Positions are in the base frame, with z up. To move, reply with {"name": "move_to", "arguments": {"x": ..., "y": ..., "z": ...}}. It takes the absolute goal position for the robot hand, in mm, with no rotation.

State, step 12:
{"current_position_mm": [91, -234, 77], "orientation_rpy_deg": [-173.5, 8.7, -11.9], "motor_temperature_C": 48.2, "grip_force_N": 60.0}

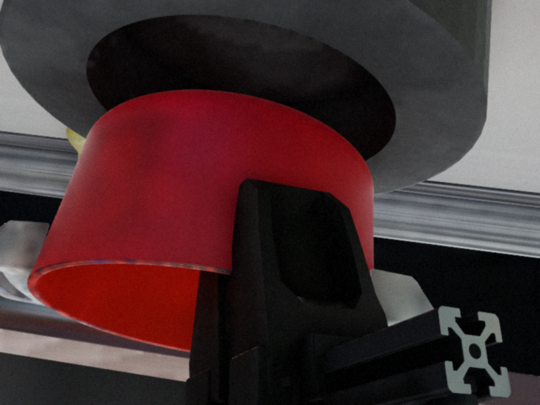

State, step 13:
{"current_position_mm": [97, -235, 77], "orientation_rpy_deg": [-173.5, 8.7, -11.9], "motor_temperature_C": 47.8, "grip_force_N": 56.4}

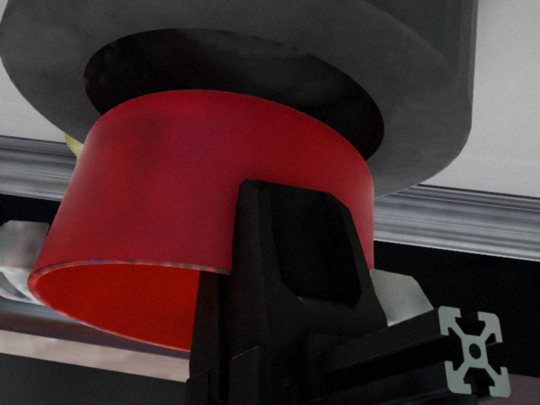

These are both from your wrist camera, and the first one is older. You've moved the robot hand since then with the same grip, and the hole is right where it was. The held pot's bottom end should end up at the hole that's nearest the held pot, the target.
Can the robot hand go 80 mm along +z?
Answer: {"name": "move_to", "arguments": {"x": 97, "y": -235, "z": 157}}

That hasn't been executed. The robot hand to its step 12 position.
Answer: {"name": "move_to", "arguments": {"x": 91, "y": -234, "z": 77}}
